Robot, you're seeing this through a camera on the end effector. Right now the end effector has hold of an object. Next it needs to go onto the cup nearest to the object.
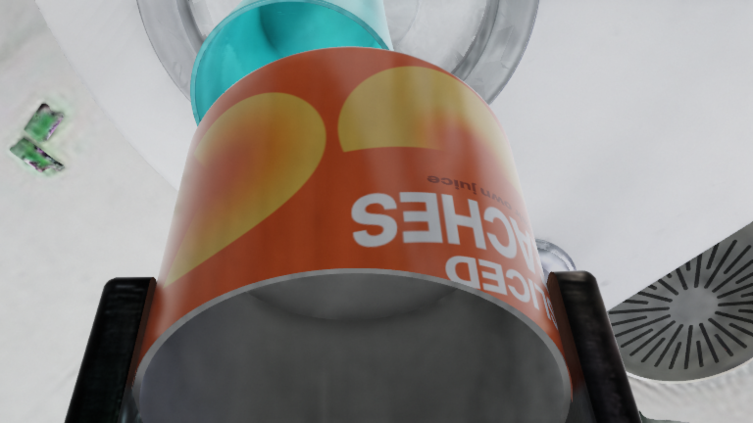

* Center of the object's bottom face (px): [351, 186]
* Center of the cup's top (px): [297, 103]
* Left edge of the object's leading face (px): [186, 166]
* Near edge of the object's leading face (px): [383, 45]
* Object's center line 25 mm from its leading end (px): [352, 276]
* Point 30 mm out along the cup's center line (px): [281, 166]
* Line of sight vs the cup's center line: 25 deg
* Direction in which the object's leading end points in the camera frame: [-0.03, -0.66, 0.75]
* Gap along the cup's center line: 26.6 mm
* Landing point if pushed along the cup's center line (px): [356, 129]
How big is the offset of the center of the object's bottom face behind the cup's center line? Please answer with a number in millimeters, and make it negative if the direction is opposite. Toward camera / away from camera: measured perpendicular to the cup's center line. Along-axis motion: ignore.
3.7
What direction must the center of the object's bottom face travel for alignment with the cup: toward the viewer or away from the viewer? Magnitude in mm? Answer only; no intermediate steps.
Toward, 3.7 mm
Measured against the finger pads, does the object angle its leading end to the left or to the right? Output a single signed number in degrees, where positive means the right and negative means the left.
0
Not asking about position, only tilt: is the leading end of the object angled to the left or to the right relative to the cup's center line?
Left
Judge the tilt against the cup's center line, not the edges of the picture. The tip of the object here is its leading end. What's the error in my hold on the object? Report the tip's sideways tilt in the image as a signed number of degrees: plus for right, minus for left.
-5°
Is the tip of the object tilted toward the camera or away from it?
toward
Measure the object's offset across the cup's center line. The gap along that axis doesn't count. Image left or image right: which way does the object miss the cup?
Image right
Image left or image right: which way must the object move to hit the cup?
Image left
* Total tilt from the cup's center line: 11 deg
